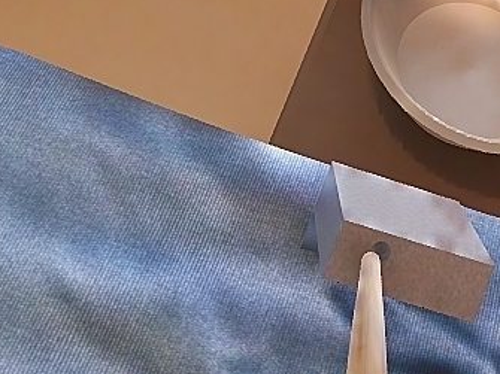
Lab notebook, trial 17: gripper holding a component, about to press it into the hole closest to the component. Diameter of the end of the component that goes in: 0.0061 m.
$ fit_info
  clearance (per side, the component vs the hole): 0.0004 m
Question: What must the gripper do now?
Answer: Swing the component's back end 2.1° right and 15.9° away from the camera, pivoting on its leading end. Move the component 3.8 mm right and 1.3 mm away from the camera. Then push it straight in.

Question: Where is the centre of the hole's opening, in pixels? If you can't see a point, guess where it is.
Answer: (380,251)

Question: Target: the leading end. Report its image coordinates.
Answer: (370,260)

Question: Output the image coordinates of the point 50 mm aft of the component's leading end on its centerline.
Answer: (369,290)

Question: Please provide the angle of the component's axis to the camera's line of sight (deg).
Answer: 8.4°

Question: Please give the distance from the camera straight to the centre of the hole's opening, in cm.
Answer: 31.5 cm

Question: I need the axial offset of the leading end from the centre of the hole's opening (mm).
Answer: 7.0 mm

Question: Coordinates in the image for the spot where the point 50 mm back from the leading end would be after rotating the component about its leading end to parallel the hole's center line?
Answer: (390,339)

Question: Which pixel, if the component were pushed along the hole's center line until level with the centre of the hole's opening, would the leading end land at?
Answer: (368,251)
